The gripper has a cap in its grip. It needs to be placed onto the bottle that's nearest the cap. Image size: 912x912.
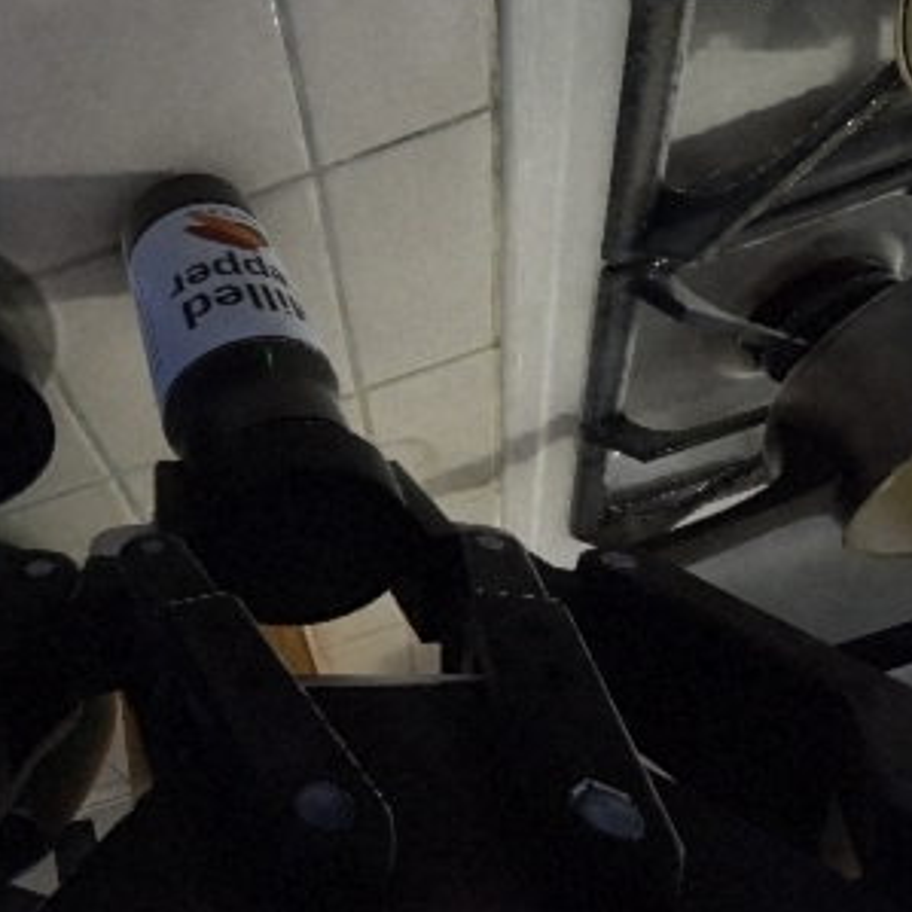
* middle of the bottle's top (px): (275, 477)
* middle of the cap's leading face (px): (287, 503)
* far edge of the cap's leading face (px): (310, 571)
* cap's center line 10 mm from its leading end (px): (295, 540)
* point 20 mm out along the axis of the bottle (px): (303, 555)
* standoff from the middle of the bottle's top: 1.1 cm
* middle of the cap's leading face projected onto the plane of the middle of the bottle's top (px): (273, 463)
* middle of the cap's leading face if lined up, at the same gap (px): (290, 517)

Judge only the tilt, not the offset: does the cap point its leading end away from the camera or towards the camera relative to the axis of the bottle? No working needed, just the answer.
away

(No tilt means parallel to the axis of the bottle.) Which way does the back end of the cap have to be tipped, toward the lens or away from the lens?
Away from the lens

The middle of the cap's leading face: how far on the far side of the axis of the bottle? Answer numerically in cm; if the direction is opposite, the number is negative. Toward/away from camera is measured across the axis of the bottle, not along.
-0.5

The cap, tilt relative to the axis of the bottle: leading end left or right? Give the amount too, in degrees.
right, 6 degrees

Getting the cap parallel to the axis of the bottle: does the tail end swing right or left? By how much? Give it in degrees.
right, 6 degrees
